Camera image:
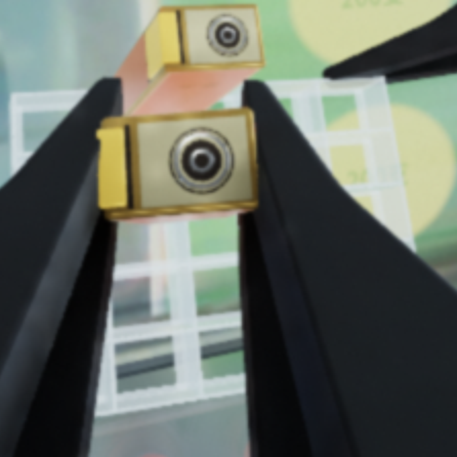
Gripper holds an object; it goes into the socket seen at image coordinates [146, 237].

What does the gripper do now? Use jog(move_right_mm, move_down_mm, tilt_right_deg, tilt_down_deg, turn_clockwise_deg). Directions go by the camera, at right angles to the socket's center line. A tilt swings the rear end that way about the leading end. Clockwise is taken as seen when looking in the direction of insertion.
jog(-2.6, 7.3, 14, -4, -1)

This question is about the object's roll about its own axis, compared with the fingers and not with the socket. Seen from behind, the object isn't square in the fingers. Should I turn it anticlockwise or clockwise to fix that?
clockwise

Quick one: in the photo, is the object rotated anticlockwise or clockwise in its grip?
It's rotated anticlockwise in its grip.
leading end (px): x=183, y=193
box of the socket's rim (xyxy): [105, 204, 188, 271]
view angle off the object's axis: 2°

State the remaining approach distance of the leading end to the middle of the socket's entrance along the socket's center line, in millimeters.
Can't tell exactly from nearly end-on: roughly 16 to 37 mm. A look from the side would settle it.
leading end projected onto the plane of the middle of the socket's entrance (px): x=158, y=204
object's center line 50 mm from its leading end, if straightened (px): x=261, y=156
